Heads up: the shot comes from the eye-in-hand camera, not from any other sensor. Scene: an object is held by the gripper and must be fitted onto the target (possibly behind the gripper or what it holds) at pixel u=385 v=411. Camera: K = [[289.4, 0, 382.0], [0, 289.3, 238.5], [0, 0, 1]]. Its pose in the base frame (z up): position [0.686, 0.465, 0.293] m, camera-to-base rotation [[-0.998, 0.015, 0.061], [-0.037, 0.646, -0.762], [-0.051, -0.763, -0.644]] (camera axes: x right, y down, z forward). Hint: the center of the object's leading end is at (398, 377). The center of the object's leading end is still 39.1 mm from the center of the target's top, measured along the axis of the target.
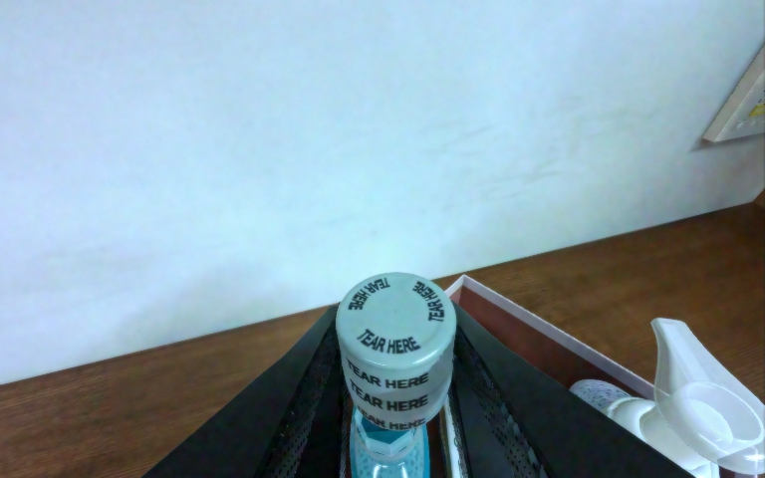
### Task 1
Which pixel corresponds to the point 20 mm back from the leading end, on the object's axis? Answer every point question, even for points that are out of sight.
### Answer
(396, 339)

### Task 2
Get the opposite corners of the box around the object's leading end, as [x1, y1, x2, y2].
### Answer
[349, 335, 448, 432]

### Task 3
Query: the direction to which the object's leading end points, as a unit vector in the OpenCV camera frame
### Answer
[0.06, 0.81, 0.59]

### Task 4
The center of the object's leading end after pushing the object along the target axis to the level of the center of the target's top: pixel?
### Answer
(399, 420)

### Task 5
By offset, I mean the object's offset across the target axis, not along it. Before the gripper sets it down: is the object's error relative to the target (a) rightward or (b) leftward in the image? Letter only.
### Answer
a

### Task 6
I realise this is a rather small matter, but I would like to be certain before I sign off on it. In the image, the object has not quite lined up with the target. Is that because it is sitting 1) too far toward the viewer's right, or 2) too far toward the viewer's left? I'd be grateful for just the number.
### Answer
1

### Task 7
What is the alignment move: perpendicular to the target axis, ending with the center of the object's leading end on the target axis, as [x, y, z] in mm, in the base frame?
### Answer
[5.7, -3.4, 0.0]

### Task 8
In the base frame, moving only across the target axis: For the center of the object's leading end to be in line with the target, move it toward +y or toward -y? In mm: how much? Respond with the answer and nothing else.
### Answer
3 mm -y

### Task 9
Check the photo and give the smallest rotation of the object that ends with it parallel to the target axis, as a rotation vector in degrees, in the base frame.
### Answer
[-4, 0, 0]

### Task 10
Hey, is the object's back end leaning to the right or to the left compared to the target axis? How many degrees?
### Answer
0°

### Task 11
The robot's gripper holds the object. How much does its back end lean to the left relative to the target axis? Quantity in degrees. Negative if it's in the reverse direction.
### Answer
0

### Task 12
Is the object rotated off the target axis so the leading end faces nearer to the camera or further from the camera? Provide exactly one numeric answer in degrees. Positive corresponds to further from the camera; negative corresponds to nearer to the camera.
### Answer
-4

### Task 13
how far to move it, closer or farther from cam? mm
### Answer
farther, 4 mm

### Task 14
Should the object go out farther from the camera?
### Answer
Yes

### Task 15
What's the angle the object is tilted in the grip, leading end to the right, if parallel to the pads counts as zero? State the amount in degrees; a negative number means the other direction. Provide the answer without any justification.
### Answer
0

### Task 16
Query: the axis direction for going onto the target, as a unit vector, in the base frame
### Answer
[0.00, 0.00, -1.00]
